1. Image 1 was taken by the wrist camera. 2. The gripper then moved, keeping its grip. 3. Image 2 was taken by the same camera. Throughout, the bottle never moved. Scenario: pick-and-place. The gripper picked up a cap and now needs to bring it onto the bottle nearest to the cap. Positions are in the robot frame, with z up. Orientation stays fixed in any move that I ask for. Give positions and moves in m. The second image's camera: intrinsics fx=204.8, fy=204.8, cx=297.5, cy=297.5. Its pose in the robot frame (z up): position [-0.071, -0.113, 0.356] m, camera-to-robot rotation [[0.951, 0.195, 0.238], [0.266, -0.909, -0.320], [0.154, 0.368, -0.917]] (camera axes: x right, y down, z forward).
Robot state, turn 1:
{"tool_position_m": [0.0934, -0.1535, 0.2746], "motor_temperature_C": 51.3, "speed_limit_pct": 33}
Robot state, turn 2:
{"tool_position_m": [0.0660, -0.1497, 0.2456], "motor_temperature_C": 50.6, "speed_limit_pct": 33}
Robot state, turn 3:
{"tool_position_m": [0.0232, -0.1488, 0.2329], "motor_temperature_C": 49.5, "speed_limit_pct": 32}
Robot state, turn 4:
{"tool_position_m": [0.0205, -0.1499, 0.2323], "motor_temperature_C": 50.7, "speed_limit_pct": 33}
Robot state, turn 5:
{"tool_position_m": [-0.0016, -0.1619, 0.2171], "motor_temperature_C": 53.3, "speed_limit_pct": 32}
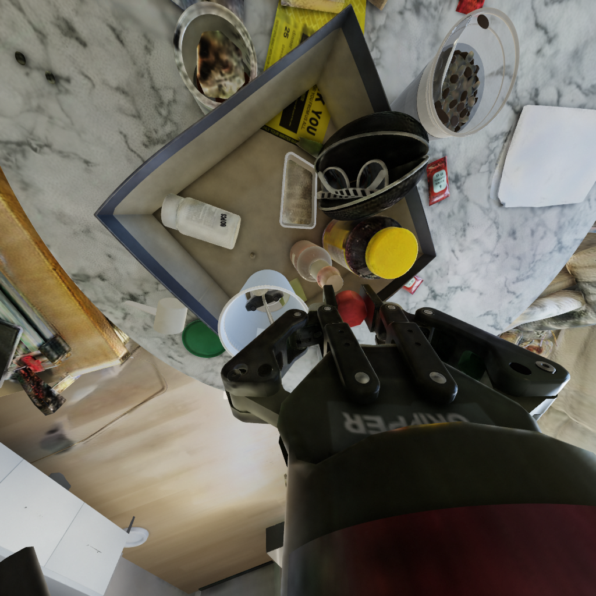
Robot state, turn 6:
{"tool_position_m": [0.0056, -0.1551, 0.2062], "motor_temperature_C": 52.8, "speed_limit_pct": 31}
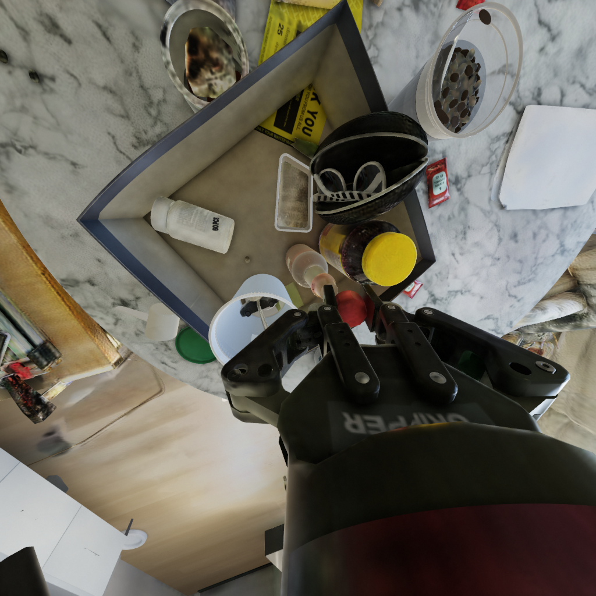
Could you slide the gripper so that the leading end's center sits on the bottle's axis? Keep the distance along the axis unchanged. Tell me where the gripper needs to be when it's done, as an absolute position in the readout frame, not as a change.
[0.0036, -0.1589, 0.2062]
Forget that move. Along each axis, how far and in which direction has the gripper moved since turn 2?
[-0.0604, -0.0054, -0.0394]
